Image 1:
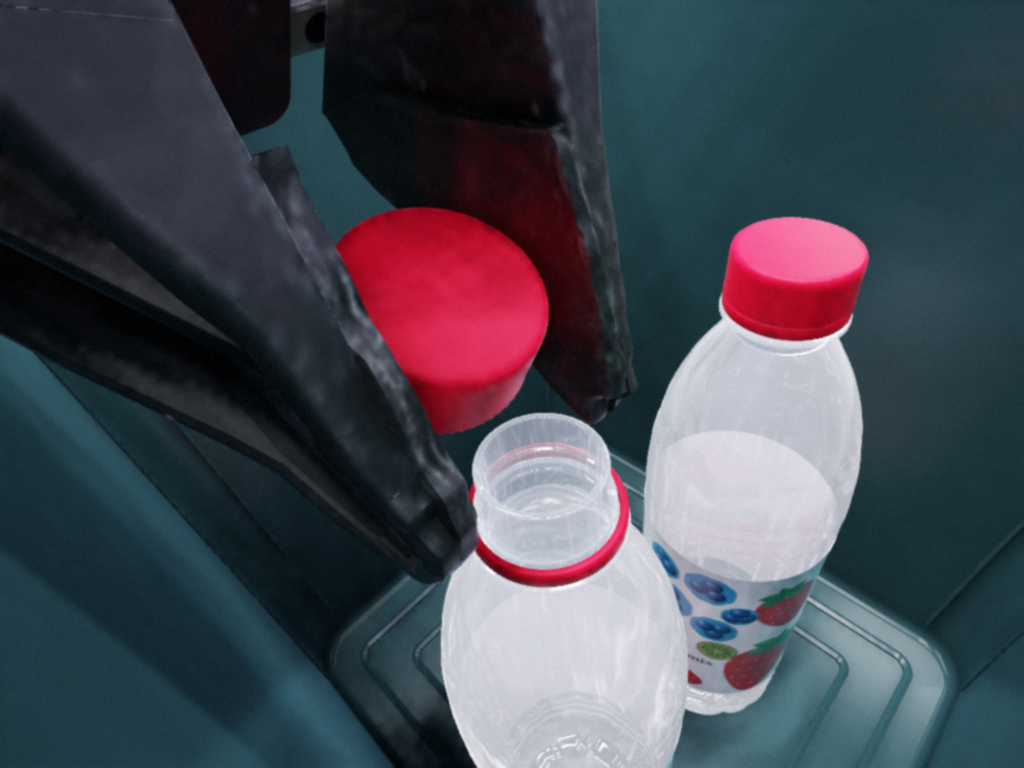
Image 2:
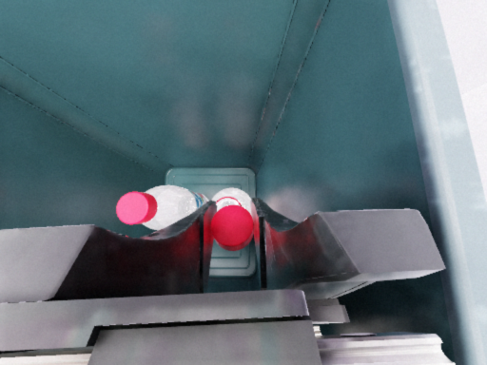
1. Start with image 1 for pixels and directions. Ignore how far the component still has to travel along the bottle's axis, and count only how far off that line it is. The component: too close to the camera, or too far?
Too far

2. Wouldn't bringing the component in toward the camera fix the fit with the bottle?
Yes

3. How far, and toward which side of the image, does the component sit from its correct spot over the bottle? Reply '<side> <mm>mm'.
left 14.6mm

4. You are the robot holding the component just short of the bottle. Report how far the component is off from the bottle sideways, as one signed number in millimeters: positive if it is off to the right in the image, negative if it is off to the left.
-14.6 mm

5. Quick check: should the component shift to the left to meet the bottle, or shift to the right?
It should shift to the right.

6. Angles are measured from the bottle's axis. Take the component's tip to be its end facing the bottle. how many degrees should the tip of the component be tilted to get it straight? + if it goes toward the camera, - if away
+20°

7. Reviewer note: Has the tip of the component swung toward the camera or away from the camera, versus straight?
The tip has swung 20° away from the camera.

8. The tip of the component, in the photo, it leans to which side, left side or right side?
left

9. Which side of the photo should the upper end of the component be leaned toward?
The left.
